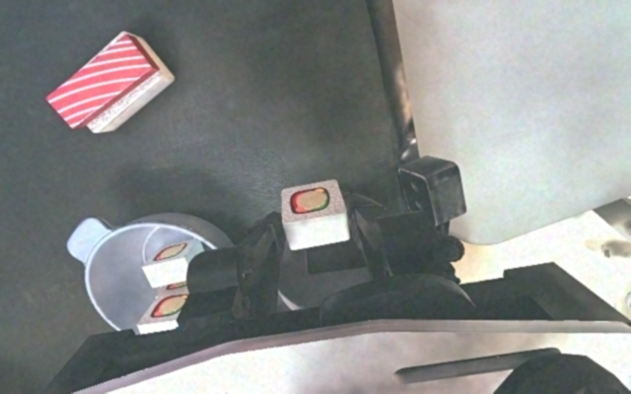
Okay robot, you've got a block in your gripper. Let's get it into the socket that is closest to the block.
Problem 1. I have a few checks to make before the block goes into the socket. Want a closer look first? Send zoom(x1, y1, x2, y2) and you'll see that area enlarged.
zoom(200, 140, 390, 330)
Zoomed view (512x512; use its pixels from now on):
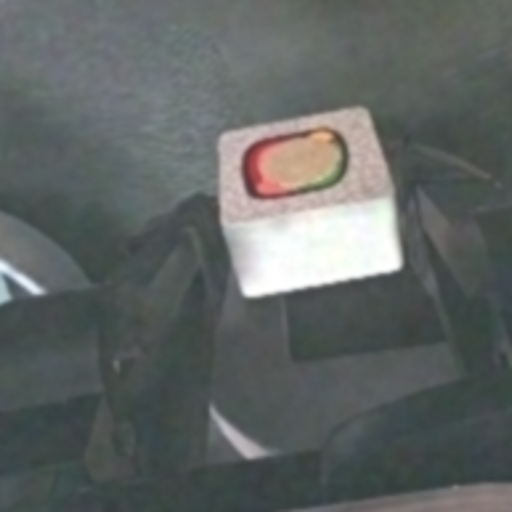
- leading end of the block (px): (314, 231)
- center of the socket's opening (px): (360, 277)
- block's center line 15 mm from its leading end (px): (304, 183)
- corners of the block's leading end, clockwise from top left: (237, 199), (377, 172), (406, 269), (240, 300)
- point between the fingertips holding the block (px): (306, 186)
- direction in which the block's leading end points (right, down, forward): [0.16, 0.81, 0.57]
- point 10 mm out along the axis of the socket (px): (358, 255)
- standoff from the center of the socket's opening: 15.6 mm
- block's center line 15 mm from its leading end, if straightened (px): (307, 193)
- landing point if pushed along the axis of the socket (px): (320, 265)

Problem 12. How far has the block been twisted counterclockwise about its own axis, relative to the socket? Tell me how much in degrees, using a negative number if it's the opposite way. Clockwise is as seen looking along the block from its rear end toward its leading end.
2.0

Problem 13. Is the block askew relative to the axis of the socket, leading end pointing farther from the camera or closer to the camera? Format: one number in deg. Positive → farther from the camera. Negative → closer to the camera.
-13.6

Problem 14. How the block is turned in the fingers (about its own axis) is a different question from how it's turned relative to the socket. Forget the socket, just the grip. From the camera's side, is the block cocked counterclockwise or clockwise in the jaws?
counterclockwise

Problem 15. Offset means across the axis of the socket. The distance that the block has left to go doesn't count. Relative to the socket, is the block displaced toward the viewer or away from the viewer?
Away from the viewer

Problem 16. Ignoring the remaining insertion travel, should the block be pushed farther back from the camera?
No.

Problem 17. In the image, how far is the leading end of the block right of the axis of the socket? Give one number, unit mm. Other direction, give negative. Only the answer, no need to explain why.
-9.8

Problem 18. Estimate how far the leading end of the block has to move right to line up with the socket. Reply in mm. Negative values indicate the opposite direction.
9.8

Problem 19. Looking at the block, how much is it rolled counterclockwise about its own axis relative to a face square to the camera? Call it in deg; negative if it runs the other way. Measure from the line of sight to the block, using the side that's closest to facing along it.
-1.7
